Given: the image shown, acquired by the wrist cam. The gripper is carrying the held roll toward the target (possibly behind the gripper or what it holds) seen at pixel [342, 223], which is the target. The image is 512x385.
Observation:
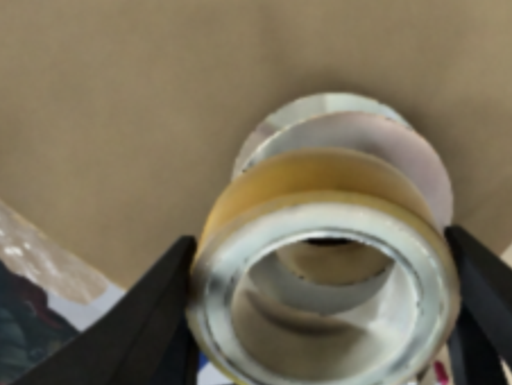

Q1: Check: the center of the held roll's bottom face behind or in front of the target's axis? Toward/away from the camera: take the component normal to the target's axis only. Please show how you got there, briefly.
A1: Leading end at (320, 255), target at (342, 223)
Gap along the axis ≈ 7.4 mm
Pushed straight on, it lands at (317, 239)
Its miss has a component of 9.7 px away from the viewer
Scale that way ≈ 3.73 px/mm
Offset = 9.7 / 3.73 = 2.6 mm
Answer: Behind
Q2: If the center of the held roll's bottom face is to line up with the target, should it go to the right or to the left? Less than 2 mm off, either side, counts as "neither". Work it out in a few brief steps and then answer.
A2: Leading end at (320, 255), target at (342, 223)
Gap along the axis ≈ 7.4 mm
Pushed straight on, it lands at (317, 239)
Its miss has a component of 28.5 px to the left
Scale that way ≈ 4.33 px/mm
Offset = 28.5 / 4.33 = 6.6 mm
Answer: Right
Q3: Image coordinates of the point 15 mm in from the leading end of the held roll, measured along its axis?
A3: (323, 293)
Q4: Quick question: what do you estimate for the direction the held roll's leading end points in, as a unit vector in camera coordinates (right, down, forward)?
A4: [0.02, -0.20, 0.98]
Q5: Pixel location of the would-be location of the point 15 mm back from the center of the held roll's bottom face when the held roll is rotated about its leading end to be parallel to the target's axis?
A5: (327, 293)
